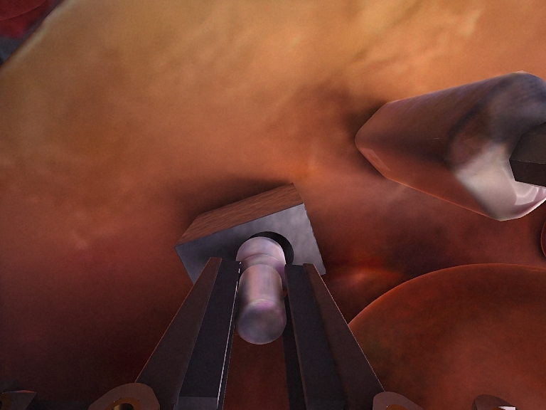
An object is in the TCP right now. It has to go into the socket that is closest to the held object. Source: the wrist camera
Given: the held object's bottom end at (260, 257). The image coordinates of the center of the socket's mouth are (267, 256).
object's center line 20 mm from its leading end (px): (260, 280)
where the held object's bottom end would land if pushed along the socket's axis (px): (260, 257)
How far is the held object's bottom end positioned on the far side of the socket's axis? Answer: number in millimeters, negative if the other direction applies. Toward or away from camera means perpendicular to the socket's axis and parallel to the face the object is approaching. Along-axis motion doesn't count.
+0.7
